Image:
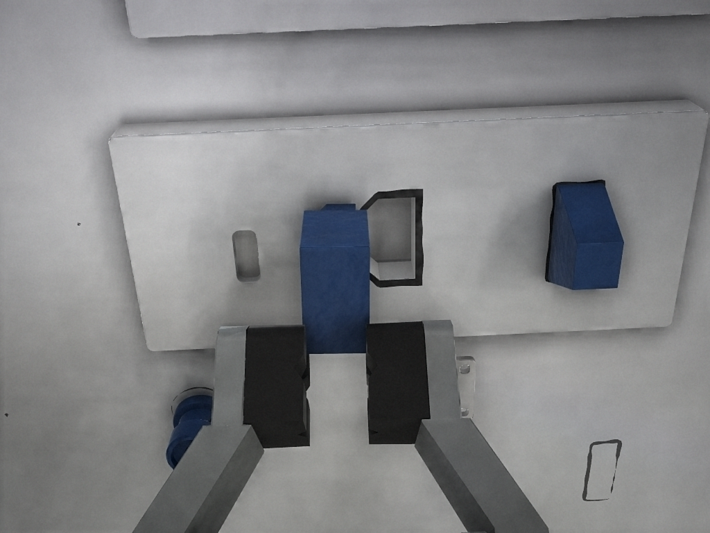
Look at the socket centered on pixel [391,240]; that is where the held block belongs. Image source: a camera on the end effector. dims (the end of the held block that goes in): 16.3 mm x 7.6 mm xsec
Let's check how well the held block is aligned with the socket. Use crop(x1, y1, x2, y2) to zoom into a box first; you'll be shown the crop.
crop(190, 150, 450, 410)
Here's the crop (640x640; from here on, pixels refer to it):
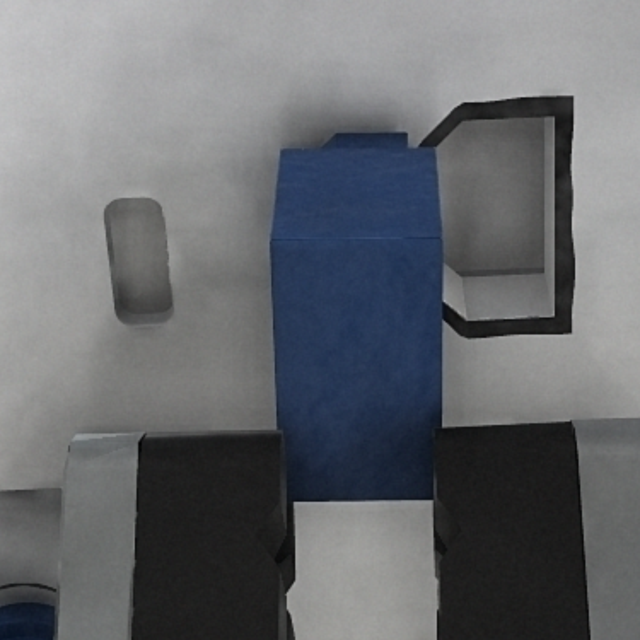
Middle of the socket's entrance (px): (495, 223)
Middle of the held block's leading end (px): (360, 226)
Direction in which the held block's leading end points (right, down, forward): [-0.02, -0.44, 0.90]
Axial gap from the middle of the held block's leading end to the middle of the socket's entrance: 0.11 cm
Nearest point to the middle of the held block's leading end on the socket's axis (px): (496, 229)
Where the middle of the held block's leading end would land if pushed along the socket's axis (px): (360, 220)
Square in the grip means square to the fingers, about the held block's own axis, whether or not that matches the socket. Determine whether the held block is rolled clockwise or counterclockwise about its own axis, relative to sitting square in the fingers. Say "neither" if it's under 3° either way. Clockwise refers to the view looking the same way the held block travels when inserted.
neither
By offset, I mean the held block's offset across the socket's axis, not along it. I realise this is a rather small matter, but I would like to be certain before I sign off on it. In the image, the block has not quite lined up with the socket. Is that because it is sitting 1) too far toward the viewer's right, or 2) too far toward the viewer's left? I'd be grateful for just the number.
2
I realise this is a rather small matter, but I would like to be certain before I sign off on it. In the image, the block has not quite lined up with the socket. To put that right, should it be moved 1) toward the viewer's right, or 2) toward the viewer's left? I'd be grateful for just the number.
1
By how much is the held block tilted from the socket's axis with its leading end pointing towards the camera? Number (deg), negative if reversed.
-1
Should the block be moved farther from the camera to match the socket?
Yes
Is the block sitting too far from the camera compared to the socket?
No
